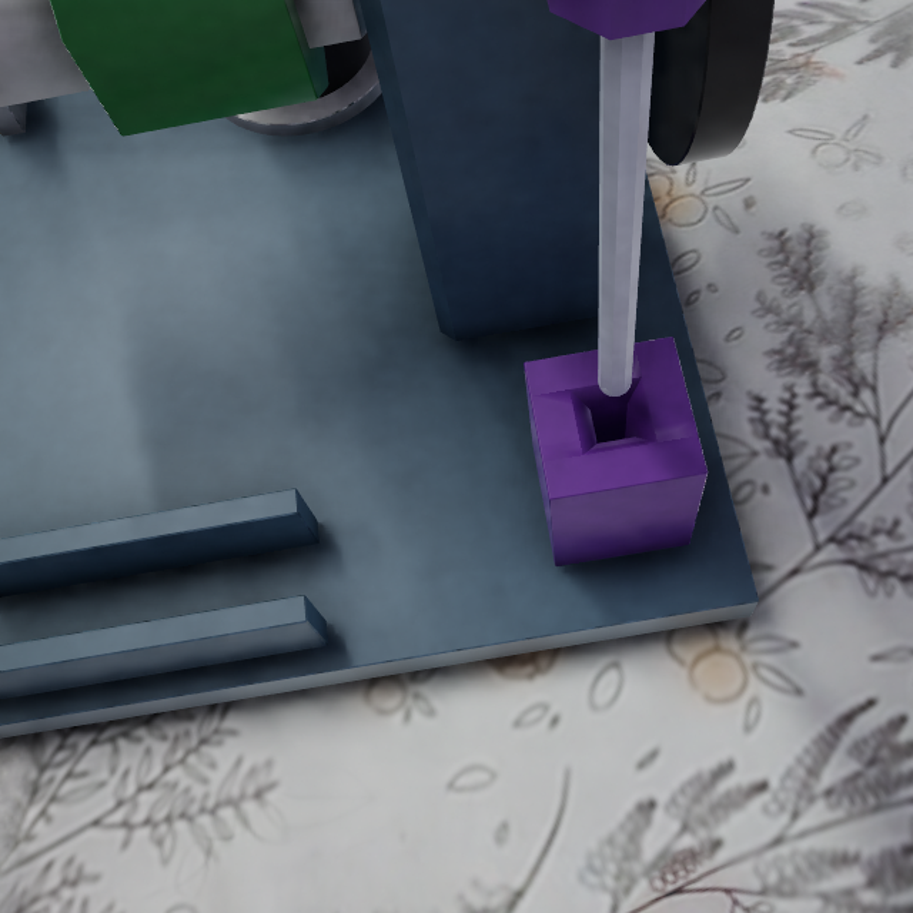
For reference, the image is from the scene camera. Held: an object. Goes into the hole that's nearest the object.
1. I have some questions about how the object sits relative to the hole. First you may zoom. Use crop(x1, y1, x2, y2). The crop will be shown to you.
crop(530, 260, 760, 490)
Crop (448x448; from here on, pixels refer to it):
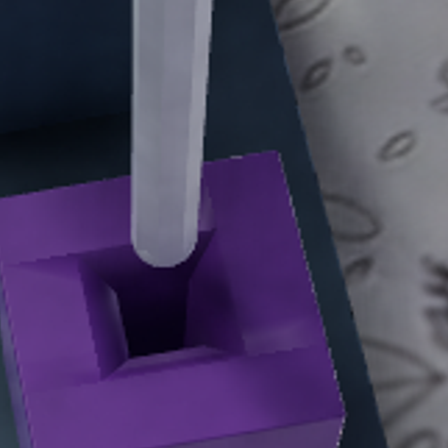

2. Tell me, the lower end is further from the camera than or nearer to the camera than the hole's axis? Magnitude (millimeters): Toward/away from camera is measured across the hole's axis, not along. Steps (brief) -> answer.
Lower end at (163, 249), hole at (160, 304)
Gap along the axis ≈ 4.6 mm
Pushed straight in, it lands at (162, 274)
Its miss has a component of 30.0 px further from the camera
Scale that way ≈ 10.47 px/mm
Offset = 30.0 / 10.47 = 2.9 mm
Final answer: Further, 2.9 mm

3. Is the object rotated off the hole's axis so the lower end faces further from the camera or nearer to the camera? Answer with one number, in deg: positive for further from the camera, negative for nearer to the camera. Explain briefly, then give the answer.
If it were straight, the object would be seen about 27° from end-on
It's seen about 27° from end-on
Its rear end leans 27 - 27 = 0°
Final answer: 0
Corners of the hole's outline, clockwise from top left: (83, 258), (212, 235), (239, 351), (107, 374)
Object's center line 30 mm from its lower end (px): (170, 58)
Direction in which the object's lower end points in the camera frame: [0.12, 0.39, 0.91]
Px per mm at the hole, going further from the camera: 10.5
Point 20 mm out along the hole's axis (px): (165, 190)
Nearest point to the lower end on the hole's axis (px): (161, 280)
